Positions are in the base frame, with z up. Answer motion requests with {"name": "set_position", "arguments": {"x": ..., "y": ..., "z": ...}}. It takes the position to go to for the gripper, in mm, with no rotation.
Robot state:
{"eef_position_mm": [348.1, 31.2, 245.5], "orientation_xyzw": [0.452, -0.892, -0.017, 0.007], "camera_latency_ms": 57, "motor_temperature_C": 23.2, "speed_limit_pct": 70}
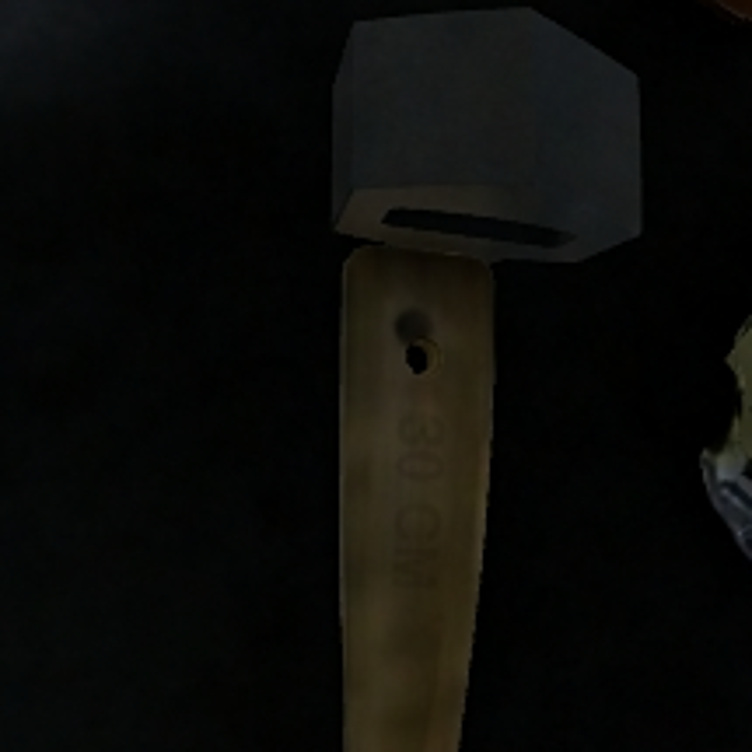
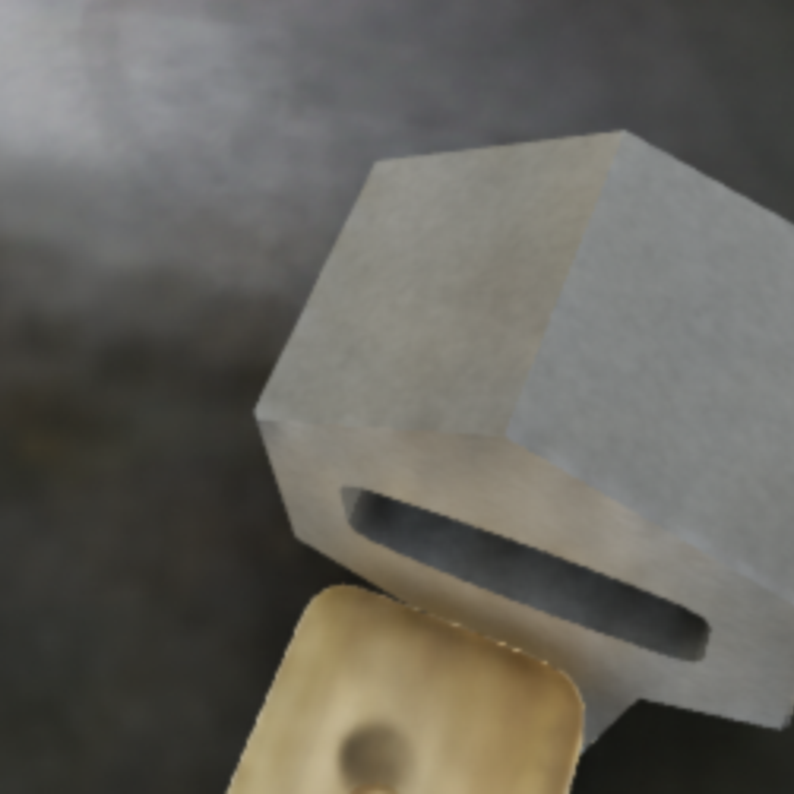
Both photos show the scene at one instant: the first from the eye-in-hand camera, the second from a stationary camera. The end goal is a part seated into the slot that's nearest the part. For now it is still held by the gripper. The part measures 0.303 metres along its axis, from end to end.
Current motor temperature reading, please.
23.2 C

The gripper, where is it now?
[348.1, 31.2, 245.5]

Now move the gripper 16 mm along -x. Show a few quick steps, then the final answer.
Now at [348.1, 31.2, 245.5]
Move by [-16.0, 0.0, 0.0]
x: 348.1 - 16.0 = 332.1
y: 31.2 + 0.0 = 31.2
z: 245.5 + 0.0 = 245.5
Answer: {"name": "set_position", "arguments": {"x": 332.1, "y": 31.2, "z": 245.5}}
